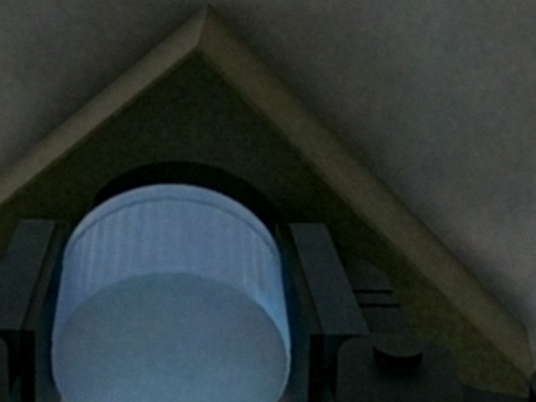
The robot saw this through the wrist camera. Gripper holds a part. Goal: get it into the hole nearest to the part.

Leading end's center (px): (171, 276)
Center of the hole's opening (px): (185, 253)
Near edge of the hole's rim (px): (206, 164)
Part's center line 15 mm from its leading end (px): (170, 352)
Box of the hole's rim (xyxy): [80, 161, 294, 338]
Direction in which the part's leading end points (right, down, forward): [0.01, -0.41, 0.91]
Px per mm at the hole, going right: 6.6
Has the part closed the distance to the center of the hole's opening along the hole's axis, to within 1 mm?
No
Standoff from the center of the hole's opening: 12 mm
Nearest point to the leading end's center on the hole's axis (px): (173, 306)
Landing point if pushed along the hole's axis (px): (183, 224)
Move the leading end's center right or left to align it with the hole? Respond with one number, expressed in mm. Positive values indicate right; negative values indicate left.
1
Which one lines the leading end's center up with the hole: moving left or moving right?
Right
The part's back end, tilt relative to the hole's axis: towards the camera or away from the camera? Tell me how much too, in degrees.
Towards, 2°
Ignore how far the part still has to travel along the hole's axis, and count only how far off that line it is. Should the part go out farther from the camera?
Yes
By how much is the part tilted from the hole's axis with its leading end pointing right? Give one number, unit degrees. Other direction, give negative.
-8
